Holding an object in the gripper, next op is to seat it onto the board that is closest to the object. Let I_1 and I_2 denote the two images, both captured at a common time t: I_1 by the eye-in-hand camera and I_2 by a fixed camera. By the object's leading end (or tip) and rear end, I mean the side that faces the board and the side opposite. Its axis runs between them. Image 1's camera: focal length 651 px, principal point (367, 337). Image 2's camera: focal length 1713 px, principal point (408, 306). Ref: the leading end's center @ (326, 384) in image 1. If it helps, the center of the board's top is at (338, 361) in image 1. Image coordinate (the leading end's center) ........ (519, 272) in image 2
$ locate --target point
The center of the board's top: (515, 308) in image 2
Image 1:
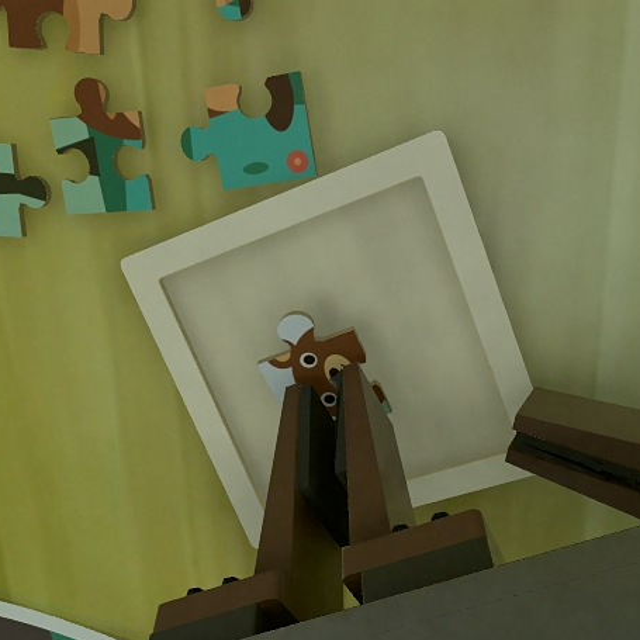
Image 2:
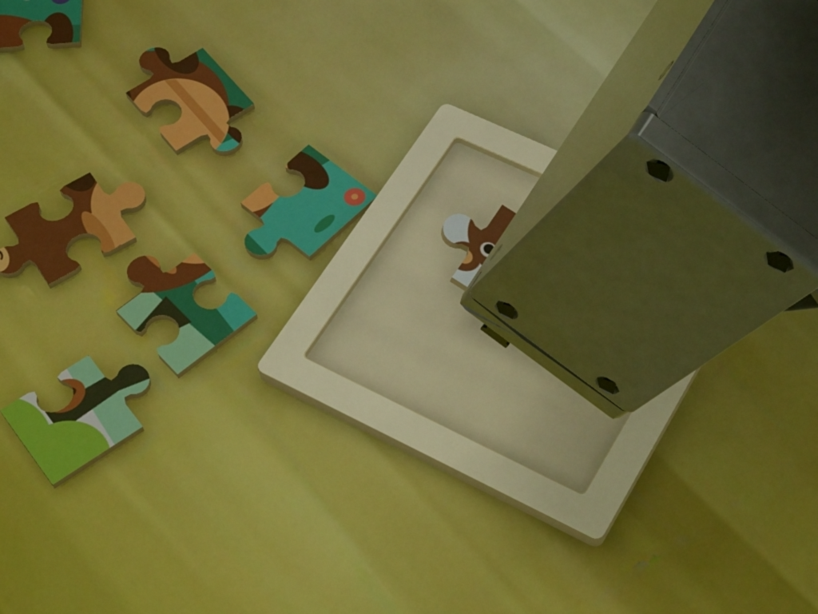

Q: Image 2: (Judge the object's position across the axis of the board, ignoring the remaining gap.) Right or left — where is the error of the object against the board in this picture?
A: Right
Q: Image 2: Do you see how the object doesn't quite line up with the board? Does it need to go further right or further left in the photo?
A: It needs to go further left.
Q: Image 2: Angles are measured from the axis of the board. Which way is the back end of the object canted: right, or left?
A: It's canted right.
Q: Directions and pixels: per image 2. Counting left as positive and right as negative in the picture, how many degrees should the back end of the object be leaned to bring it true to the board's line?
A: 15°
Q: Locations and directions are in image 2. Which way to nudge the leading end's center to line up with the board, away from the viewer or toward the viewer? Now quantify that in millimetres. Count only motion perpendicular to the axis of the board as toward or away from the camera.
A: 0 mm
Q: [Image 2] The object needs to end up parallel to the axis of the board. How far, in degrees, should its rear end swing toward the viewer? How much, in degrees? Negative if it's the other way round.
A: -3
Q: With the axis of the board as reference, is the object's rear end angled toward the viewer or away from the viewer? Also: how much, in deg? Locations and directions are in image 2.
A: toward, 3°
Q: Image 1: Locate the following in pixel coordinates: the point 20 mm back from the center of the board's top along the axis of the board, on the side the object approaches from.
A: (324, 382)
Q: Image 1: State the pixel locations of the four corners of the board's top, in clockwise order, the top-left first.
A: (160, 277), (422, 173), (519, 446), (269, 515)
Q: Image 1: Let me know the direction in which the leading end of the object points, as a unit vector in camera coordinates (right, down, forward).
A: [0.00, -0.46, 0.89]
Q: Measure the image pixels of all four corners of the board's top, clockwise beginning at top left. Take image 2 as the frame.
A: (455, 140), (722, 256), (583, 499), (302, 361)
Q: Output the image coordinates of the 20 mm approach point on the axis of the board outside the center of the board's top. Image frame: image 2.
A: (516, 270)
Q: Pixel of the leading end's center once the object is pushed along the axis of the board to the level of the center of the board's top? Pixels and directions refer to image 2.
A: (518, 309)
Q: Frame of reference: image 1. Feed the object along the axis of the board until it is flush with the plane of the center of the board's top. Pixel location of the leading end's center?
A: (339, 363)
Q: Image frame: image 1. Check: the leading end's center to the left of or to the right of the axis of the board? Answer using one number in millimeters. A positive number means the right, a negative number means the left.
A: 0
